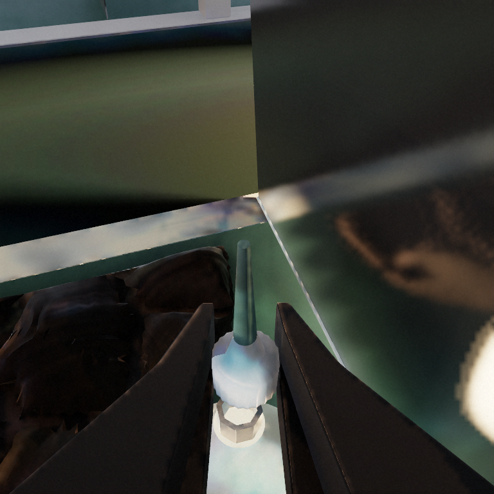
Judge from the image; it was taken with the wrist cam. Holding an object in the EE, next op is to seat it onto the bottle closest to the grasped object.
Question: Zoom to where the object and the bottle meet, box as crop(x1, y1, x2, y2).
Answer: crop(80, 254, 320, 494)
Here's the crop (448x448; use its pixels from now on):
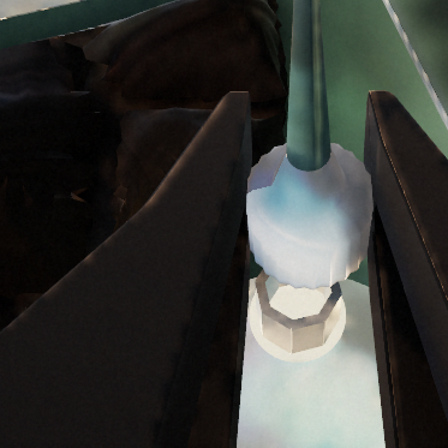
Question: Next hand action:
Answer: Shift the object 1 mm left. Then guide it straight on.
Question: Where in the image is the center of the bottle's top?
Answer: (298, 287)
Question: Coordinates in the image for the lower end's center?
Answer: (309, 231)
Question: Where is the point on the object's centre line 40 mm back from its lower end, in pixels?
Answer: (306, 28)
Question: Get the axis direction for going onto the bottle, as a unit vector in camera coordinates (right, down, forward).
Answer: [-0.02, 0.71, 0.70]
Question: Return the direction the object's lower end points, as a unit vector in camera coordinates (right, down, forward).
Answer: [0.01, 0.69, 0.72]
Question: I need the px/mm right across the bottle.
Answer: 7.1
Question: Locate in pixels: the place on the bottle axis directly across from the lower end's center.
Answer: (299, 233)
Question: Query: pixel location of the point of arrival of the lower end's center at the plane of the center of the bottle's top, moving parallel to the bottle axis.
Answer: (307, 285)
